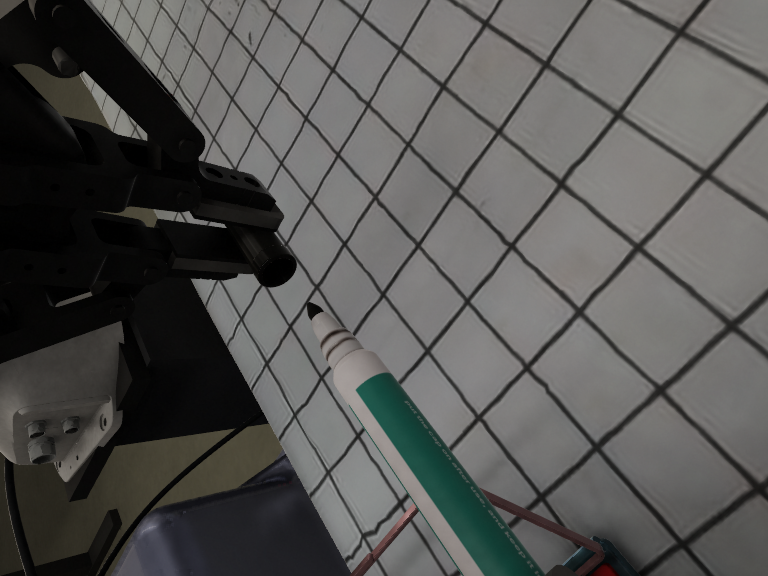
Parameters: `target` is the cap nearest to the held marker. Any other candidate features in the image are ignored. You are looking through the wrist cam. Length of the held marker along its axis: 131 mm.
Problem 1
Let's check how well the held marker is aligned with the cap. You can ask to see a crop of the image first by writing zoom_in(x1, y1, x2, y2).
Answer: zoom_in(230, 200, 410, 380)
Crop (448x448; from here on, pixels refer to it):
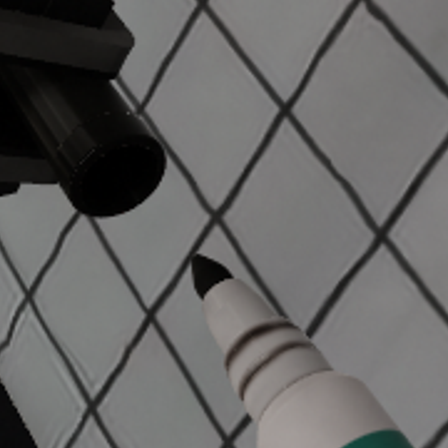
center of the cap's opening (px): (119, 179)
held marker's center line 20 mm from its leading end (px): (267, 358)
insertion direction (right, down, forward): [-0.54, -0.64, 0.55]
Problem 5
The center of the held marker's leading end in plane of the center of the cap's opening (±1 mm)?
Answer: no
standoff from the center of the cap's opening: 26 mm
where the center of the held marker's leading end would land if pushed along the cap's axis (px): (115, 144)
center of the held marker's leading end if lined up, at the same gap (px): (198, 291)
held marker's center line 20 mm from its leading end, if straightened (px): (267, 358)
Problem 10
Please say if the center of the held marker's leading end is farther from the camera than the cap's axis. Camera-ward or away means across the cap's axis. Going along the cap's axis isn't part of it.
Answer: no
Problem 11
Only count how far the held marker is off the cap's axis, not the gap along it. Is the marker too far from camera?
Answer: No
